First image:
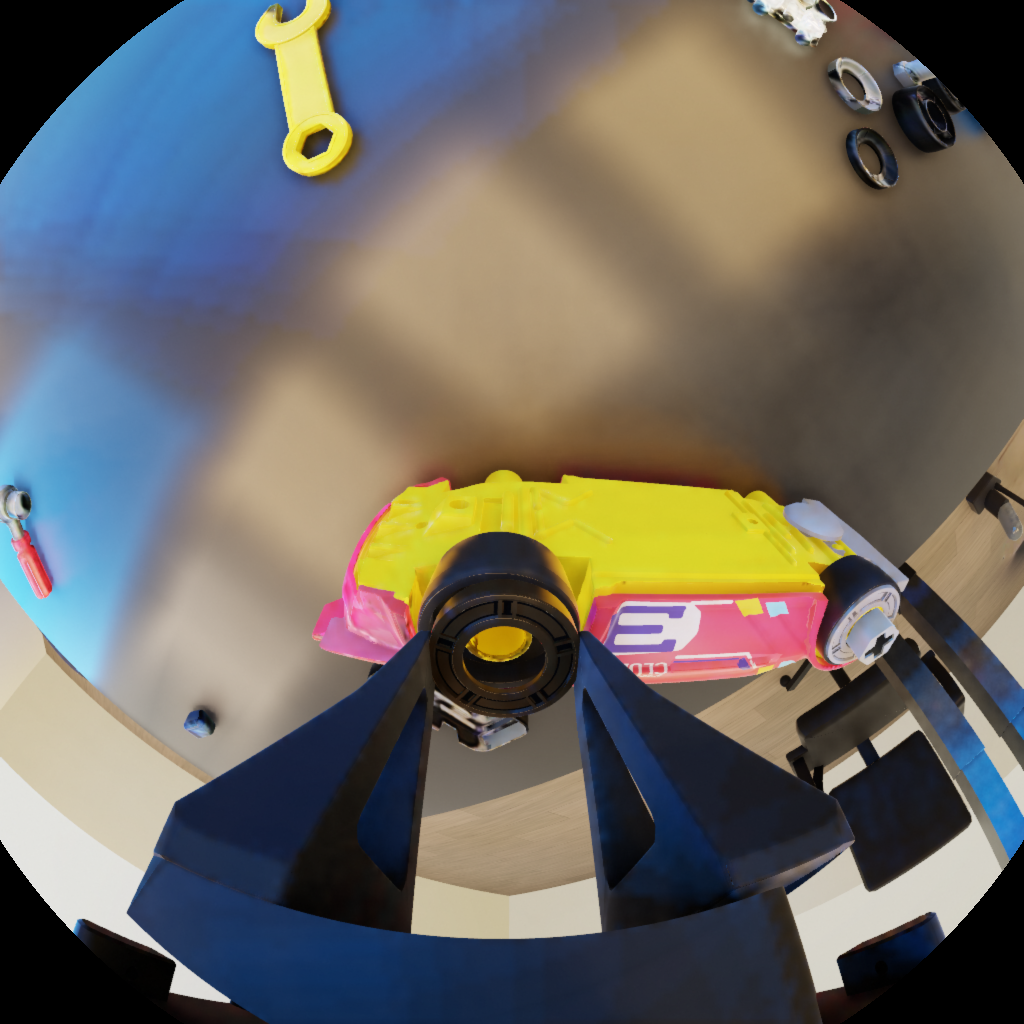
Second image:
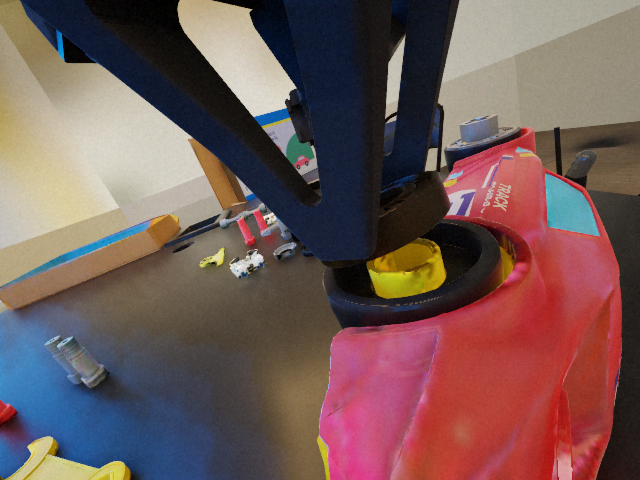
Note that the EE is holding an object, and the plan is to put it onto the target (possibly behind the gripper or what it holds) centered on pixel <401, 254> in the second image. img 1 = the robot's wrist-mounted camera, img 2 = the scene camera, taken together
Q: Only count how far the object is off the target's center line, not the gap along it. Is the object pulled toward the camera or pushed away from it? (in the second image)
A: pushed
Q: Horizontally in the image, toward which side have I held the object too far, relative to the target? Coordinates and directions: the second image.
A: The left.
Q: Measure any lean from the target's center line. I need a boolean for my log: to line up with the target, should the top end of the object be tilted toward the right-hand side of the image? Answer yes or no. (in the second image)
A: yes
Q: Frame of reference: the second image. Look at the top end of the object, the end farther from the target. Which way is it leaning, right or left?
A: Left
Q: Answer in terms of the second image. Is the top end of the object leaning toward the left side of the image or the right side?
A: Left side
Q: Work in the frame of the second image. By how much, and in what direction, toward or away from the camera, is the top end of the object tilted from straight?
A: 6° away from the camera
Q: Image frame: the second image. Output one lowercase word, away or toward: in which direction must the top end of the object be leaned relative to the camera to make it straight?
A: toward
